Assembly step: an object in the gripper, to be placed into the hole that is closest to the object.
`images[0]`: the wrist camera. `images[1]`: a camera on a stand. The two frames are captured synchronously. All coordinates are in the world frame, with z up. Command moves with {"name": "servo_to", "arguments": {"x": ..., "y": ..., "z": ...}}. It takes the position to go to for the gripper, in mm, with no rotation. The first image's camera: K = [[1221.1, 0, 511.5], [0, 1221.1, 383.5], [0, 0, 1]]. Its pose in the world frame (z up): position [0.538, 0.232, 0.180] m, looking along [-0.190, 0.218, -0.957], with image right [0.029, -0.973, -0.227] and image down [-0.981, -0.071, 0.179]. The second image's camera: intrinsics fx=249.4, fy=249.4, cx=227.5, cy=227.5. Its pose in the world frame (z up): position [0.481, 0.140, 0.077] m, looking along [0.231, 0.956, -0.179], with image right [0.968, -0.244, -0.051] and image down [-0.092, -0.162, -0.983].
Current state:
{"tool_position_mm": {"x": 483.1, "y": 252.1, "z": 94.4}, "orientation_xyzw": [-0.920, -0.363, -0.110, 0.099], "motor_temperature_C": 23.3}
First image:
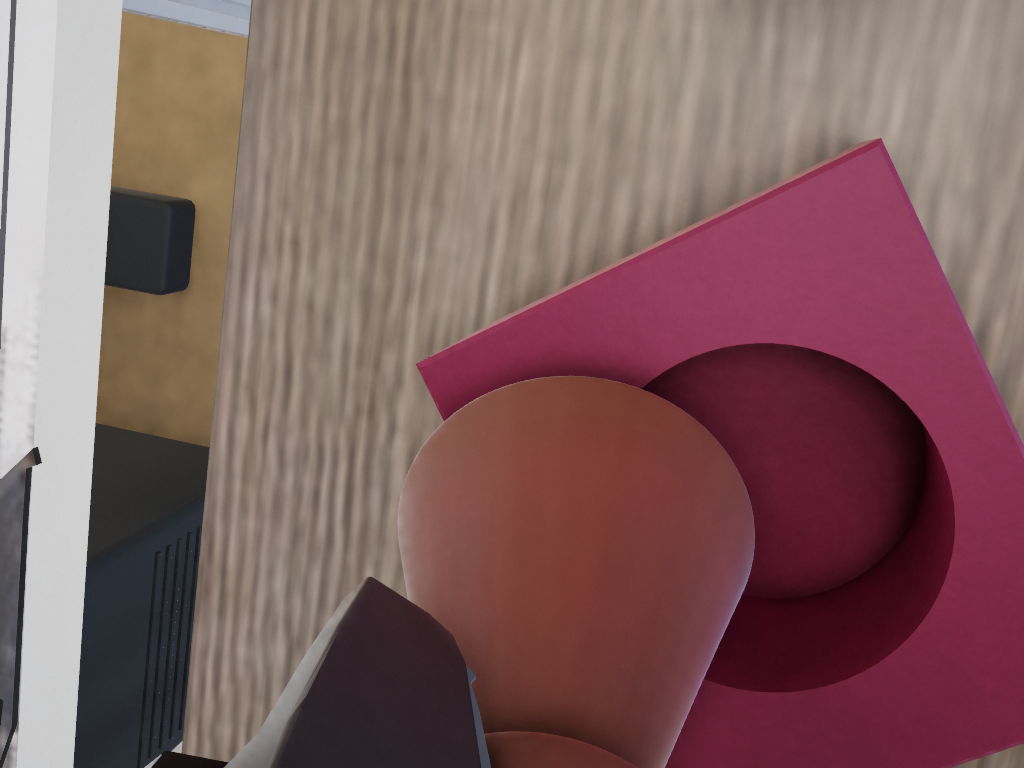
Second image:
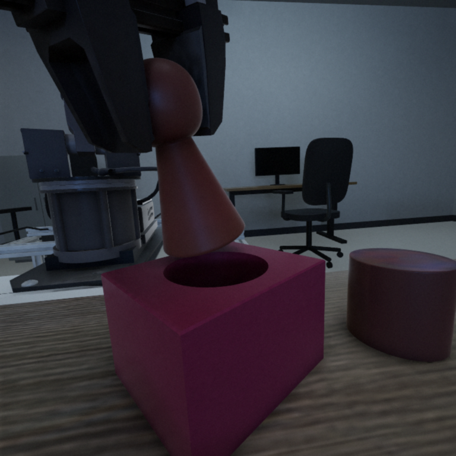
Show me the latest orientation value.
[-0.920, -0.363, -0.110, 0.099]
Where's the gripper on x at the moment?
483.1 mm
